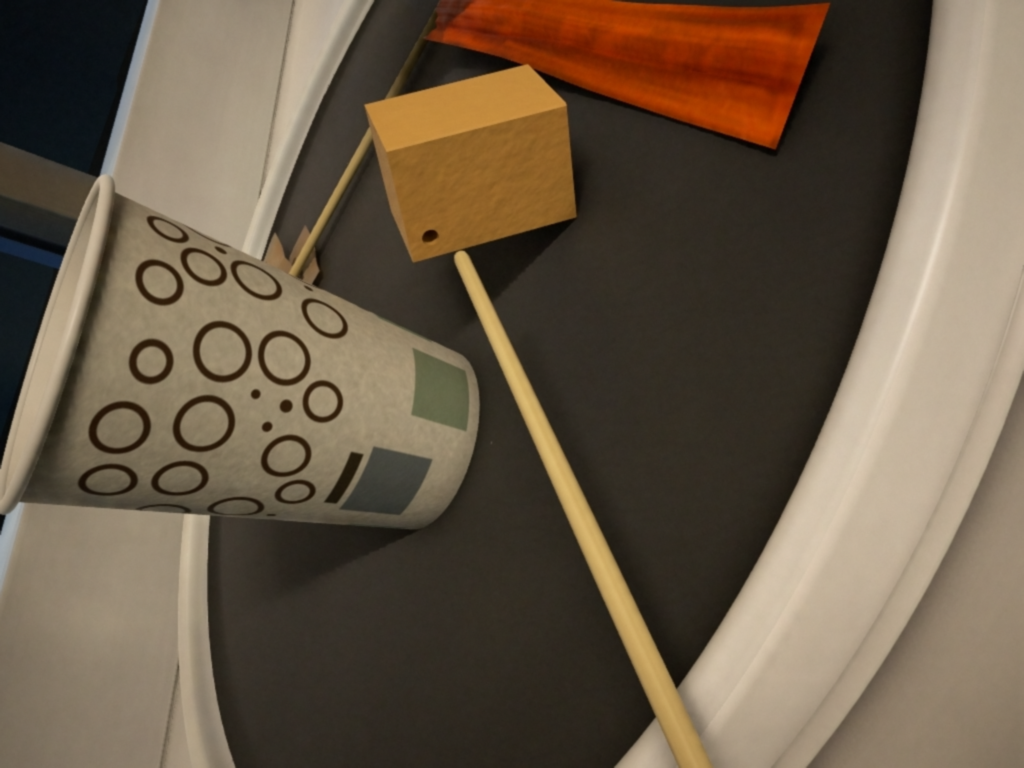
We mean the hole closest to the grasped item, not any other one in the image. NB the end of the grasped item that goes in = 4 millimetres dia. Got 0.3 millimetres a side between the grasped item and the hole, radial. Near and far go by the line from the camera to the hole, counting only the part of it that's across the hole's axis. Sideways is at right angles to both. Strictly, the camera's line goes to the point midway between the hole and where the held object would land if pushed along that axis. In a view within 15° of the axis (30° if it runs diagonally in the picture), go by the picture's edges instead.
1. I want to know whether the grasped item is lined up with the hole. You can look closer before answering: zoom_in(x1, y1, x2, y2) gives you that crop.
zoom_in(330, 110, 560, 340)
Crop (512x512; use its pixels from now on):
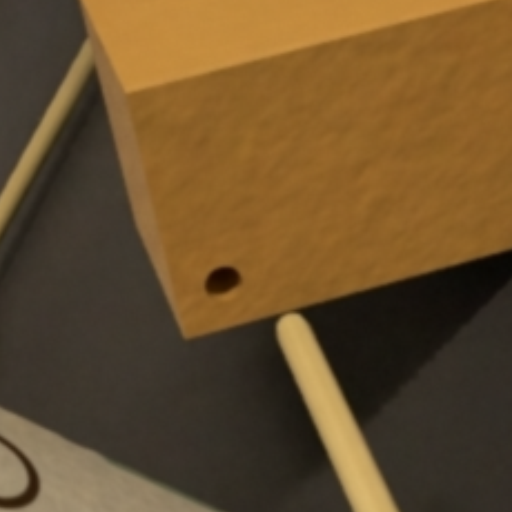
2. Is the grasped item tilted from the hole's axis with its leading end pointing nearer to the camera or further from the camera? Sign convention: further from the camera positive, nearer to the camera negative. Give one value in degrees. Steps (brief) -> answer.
If it were straight, the grasped item would be seen about 32° from end-on
It's seen about 42° from end-on
Its rear end leans 42 - 32 = 10° further from the camera, so its leading end points nearer to the camera
Answer: -10
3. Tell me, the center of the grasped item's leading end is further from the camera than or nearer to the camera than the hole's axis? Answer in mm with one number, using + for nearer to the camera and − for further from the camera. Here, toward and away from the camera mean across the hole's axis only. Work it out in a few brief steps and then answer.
Leading end at (288, 321), hole at (223, 284)
Gap along the axis ≈ 27.9 mm
Pushed straight in, it lands at (230, 208)
Its miss has a component of 65.4 px nearer to the camera
Scale that way ≈ 7.37 px/mm
Offset = 65.4 / 7.37 = 8.9 mm
Answer: 8.9
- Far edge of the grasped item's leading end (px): (294, 332)
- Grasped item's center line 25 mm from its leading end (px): (360, 477)
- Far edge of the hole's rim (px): (231, 299)
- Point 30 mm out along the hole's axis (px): (284, 411)
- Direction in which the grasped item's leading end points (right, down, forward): [-0.33, -0.72, 0.62]
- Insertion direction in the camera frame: [-0.30, -0.60, 0.74]
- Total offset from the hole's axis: 10.1 mm
